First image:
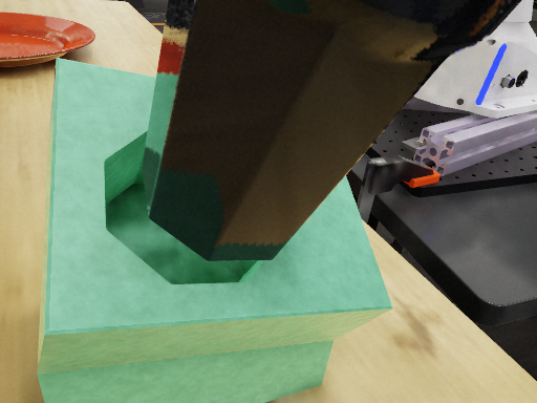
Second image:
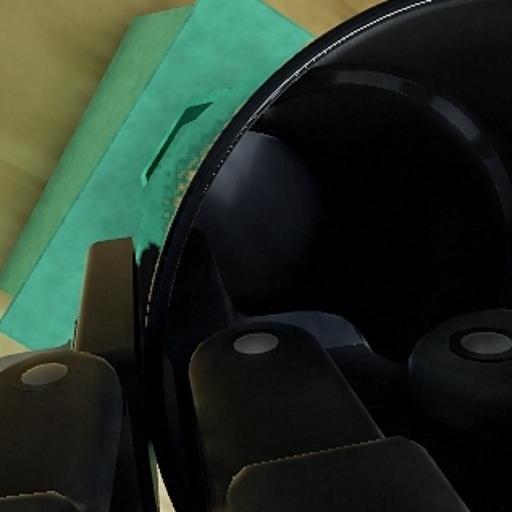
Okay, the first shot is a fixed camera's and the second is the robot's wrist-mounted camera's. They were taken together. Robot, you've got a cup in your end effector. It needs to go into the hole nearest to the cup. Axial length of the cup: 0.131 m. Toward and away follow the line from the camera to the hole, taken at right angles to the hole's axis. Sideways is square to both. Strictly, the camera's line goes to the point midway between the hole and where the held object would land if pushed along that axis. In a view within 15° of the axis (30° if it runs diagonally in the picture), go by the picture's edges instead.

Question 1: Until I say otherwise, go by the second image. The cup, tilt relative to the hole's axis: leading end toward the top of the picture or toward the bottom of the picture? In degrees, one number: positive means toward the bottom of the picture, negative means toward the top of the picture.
-3

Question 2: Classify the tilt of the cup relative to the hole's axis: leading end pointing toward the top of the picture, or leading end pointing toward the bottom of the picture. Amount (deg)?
up, 3°

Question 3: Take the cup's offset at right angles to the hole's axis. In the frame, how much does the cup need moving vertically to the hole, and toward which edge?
4 mm, toward the top edge

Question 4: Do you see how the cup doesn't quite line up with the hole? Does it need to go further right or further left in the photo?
It needs to go further right.

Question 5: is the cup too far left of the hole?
yes
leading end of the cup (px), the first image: [223, 196]
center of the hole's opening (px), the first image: [199, 199]
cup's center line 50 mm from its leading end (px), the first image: [284, 68]
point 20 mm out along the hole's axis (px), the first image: [219, 164]
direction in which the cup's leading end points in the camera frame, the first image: [-0.38, 0.64, 0.67]
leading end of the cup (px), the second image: [240, 211]
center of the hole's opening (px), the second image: [257, 195]
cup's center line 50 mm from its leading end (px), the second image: [293, 239]
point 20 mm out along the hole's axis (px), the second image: [265, 198]
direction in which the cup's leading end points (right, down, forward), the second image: [-0.19, -0.15, 0.97]
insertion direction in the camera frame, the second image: [-0.06, -0.09, 0.99]
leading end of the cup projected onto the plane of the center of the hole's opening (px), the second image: [238, 210]
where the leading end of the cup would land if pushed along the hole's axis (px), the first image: [216, 206]

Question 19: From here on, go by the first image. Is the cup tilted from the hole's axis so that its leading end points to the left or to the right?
right

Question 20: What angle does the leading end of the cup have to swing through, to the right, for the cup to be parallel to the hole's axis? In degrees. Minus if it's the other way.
-6
